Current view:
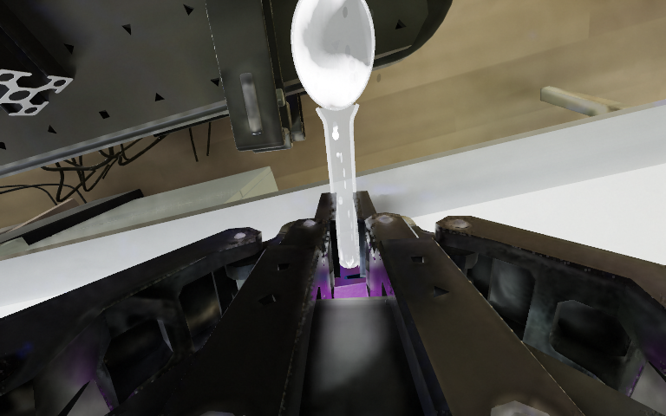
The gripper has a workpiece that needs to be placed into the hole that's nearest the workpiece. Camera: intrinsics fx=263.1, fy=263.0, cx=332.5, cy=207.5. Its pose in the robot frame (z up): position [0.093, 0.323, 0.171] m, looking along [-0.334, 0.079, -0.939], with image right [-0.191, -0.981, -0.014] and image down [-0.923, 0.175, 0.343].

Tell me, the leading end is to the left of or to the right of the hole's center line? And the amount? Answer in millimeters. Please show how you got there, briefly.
Leading end at (349, 267), hole at (357, 276)
Gap along the axis ≈ 5.3 mm
Pushed straight in, it lands at (351, 275)
Its miss has a component of 5.9 px left
Scale that way ≈ 1.85 px/mm
Offset = 5.9 / 1.85 = 3.2 mm
Answer: left, 3.2 mm
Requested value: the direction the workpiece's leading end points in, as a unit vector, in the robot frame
[-0.96, 0.10, -0.25]
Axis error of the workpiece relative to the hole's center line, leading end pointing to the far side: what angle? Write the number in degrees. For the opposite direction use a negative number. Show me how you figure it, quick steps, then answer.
If it were straight, the workpiece would be seen about 57° from end-on
It's seen about 43° from end-on
Its rear end leans 57 - 43 = 14° to the near side, so its leading end points to the far side
Answer: 14
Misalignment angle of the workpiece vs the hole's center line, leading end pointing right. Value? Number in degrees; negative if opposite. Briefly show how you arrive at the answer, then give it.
Leading end at (349, 267)
50 mm back along its center line: (343, 186)
If it were straight, that would be at (332, 178)
The difference has a component of 9.7 px right
At about 2.2 px/mm, that's 9.7 / 2.2 = 4.4 mm
Its rear end leans asin(4.4 / 50) = 5° that way, so its leading end points left
Answer: -5
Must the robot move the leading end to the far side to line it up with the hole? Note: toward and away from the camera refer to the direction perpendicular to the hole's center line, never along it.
no
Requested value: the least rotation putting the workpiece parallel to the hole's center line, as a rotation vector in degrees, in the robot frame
[0, 14, 6]
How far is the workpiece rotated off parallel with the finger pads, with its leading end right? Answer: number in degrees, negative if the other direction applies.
1
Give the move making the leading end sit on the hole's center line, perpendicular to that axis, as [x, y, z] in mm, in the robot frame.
[0.0, -3.3, 1.8]
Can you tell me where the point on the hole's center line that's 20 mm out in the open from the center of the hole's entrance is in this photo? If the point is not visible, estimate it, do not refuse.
(351, 243)
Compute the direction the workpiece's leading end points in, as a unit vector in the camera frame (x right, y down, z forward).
[0.09, 0.82, 0.56]
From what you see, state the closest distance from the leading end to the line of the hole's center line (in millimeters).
3.8 mm
